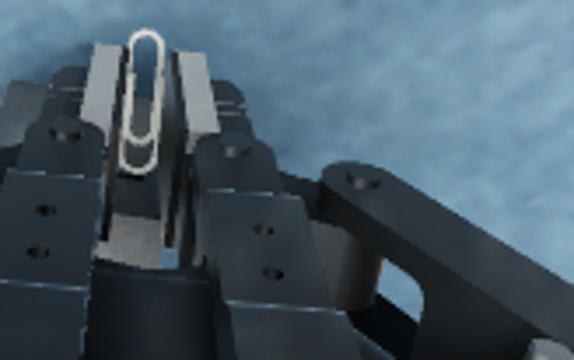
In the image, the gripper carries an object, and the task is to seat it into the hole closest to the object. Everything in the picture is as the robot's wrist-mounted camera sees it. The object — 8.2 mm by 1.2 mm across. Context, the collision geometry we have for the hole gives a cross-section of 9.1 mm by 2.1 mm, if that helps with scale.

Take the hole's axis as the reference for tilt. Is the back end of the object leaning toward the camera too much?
No
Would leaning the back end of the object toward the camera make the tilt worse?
No
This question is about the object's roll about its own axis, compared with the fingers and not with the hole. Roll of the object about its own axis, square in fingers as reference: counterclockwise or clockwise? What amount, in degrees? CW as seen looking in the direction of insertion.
Unclear from this view: somewhere between 28 degrees clockwise and 9 degrees counterclockwise. I'd look again from closer, or from another side.
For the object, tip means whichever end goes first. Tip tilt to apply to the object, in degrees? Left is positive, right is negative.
+4°
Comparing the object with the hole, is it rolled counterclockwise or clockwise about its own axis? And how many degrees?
Hard to tell from this view: probably between 9 degrees clockwise and 29 degrees counterclockwise. I'd look again from closer, or from another side.
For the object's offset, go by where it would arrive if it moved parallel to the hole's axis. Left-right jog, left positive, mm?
2.8 mm
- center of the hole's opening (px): (121, 175)
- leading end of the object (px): (135, 173)
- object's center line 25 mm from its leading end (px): (148, 48)
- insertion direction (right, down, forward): [-0.14, 0.86, 0.50]
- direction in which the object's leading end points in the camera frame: [-0.09, 0.98, 0.19]
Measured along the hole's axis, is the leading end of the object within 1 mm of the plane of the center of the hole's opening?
yes
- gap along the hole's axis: 0.0009 m
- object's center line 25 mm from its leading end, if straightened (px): (155, 60)
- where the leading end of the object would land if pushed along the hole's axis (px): (135, 177)
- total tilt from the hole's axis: 19 degrees
